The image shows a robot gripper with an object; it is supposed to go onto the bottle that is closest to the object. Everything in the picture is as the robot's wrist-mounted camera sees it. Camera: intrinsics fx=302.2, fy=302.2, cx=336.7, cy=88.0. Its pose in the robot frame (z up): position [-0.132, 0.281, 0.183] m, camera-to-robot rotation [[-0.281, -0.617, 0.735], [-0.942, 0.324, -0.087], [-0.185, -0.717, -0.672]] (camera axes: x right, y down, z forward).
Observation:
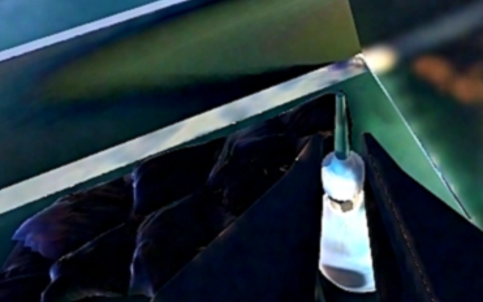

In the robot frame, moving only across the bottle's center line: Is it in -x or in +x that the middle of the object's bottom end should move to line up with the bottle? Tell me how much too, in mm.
0.5 mm +x

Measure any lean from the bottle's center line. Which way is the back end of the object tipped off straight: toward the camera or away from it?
The back end is tipped toward the camera.

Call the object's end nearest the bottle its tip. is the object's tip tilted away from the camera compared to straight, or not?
yes

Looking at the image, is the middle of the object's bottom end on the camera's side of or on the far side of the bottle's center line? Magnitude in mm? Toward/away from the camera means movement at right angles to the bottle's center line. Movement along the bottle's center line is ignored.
0.5 mm to the camera's side

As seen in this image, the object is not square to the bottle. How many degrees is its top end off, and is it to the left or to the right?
8 degrees, to the right

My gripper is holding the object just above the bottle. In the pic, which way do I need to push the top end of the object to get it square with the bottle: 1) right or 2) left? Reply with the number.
2

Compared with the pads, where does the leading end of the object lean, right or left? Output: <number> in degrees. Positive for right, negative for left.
1

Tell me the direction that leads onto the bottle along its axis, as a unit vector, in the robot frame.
[0.00, 0.00, -1.00]

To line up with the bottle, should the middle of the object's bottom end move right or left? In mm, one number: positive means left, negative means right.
1.7
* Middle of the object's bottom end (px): (343, 181)
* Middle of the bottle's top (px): (341, 188)
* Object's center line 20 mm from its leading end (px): (342, 150)
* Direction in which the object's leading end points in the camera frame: [0.03, 0.72, 0.69]
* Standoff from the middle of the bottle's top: 5.6 mm
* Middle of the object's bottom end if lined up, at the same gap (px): (338, 181)
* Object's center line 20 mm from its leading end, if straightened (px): (333, 150)
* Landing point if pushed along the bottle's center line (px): (345, 188)
